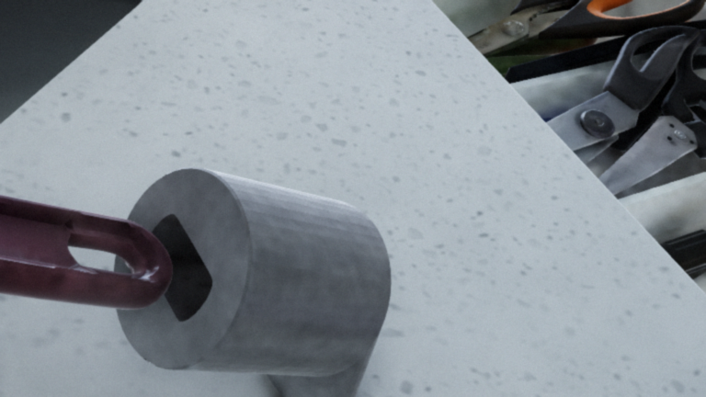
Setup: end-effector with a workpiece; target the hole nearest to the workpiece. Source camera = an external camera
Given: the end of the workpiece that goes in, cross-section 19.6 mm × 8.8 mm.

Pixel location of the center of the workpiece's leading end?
(163, 270)
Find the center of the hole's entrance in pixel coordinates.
(176, 266)
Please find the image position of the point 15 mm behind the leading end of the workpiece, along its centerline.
(105, 261)
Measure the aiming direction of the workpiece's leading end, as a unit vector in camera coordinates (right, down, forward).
[0.64, 0.17, 0.75]
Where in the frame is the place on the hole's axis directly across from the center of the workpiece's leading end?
(168, 265)
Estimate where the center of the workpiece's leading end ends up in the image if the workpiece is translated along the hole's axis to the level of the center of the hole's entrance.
(172, 271)
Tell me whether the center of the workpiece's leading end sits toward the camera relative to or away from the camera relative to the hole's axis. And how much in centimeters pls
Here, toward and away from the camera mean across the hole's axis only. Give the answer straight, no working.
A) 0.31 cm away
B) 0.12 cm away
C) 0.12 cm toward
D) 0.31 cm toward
B
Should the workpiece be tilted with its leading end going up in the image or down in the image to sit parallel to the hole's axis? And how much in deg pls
1 deg up
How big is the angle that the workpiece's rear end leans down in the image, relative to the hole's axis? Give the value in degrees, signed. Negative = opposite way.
-1
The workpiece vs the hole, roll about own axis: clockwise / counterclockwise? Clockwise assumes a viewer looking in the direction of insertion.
clockwise
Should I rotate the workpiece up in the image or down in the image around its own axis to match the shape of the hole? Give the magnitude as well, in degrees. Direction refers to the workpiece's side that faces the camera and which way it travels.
10 deg up
